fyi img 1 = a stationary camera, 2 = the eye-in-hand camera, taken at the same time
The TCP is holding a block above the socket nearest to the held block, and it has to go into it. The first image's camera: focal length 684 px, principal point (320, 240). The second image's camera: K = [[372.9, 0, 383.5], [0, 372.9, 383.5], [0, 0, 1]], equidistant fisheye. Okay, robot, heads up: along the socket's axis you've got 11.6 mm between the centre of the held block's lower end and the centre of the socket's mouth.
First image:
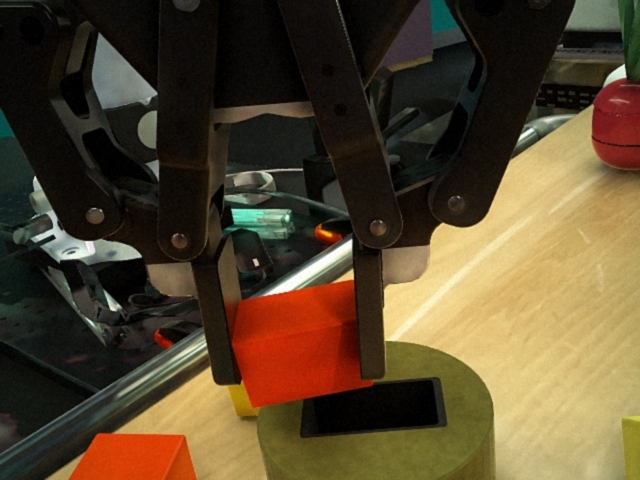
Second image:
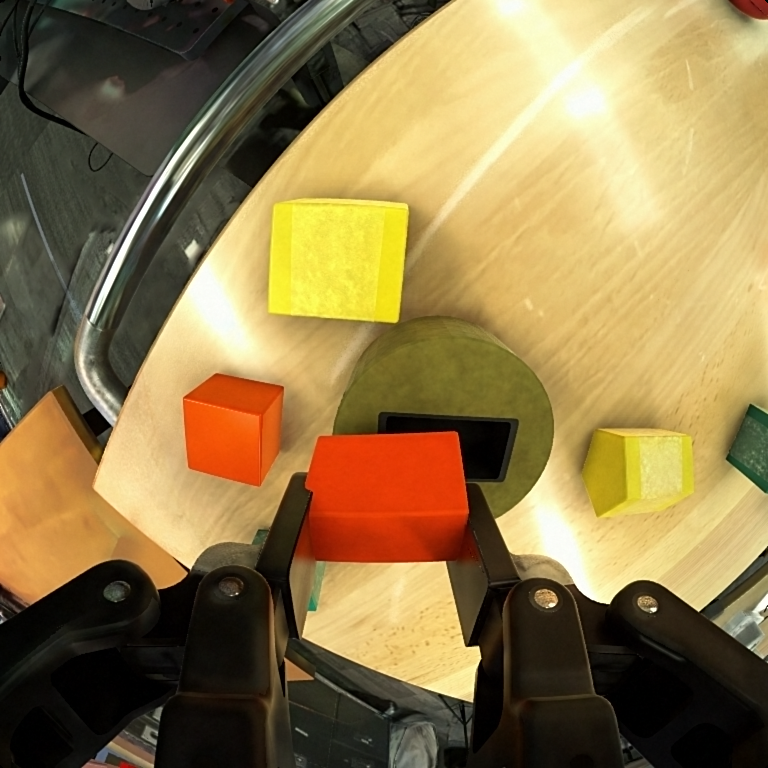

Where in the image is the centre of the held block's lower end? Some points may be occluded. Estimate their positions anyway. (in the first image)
(310, 373)
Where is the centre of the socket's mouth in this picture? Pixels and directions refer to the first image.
(372, 406)
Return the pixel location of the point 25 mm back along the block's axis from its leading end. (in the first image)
(297, 319)
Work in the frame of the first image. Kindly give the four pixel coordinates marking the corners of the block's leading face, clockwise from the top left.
(248, 360), (364, 338), (375, 386), (251, 410)
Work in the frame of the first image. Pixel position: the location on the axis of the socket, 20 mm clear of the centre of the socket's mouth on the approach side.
(365, 351)
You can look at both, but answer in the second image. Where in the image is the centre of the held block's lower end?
(389, 456)
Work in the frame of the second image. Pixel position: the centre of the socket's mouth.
(446, 449)
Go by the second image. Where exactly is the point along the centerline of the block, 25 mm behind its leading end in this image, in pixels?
(385, 534)
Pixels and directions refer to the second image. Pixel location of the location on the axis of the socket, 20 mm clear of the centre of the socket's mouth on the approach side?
(455, 486)
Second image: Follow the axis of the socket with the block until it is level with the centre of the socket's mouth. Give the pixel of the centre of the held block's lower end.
(390, 436)
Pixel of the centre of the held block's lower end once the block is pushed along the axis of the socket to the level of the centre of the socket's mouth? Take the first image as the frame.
(315, 403)
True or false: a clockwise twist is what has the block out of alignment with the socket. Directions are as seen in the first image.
False
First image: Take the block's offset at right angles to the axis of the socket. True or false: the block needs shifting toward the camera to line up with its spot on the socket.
True
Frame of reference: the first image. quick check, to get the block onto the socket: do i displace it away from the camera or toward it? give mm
toward the camera, 5.3 mm
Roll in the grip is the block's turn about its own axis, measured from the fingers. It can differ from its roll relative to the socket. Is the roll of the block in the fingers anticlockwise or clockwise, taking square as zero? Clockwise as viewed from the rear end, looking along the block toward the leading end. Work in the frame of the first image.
Anticlockwise
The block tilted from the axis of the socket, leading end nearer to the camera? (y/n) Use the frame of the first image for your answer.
No
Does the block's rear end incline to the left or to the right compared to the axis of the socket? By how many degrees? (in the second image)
Left, 3°
